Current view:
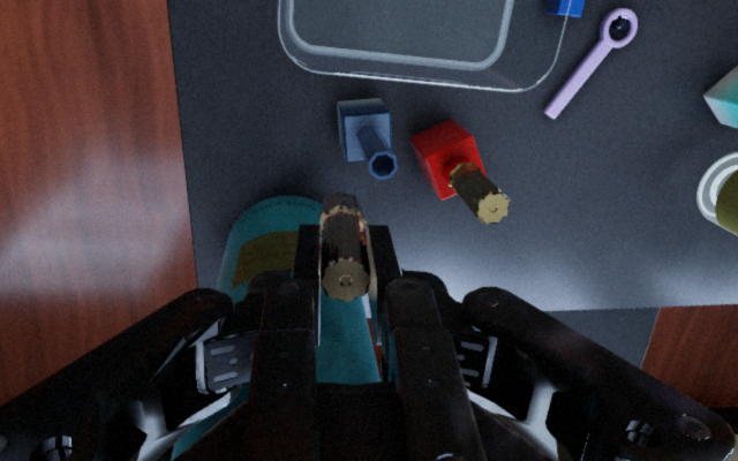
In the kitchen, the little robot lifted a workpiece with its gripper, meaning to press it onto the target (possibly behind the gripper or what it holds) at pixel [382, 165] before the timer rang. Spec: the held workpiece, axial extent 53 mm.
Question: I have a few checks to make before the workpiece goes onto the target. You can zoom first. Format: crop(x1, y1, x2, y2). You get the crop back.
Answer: crop(220, 100, 420, 300)
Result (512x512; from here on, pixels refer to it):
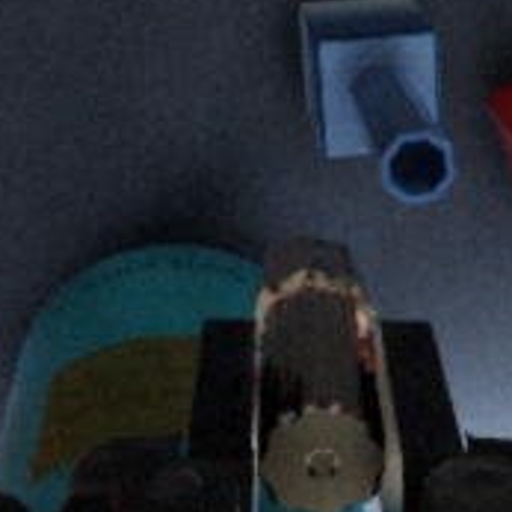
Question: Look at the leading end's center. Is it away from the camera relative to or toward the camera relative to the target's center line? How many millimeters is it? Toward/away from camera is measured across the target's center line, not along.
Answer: away, 1.5 mm
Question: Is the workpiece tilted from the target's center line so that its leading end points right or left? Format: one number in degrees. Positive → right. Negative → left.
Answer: 3
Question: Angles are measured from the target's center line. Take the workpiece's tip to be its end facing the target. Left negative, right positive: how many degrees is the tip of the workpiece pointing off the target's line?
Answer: 3°
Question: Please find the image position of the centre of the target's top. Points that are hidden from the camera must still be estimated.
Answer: (417, 167)
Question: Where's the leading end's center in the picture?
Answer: (309, 284)
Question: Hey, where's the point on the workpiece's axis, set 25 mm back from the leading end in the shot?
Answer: (314, 357)
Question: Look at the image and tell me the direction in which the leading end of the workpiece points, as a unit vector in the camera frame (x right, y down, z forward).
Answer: [-0.08, -0.43, 0.90]
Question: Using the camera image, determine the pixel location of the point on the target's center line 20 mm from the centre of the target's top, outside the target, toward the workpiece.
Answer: (437, 206)
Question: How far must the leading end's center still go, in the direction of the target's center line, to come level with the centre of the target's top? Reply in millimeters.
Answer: 28.9 mm
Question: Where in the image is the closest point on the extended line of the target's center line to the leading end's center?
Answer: (447, 225)
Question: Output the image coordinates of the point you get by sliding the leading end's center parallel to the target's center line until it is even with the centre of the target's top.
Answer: (295, 220)
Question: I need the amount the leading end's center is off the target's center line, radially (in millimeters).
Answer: 23.0 mm
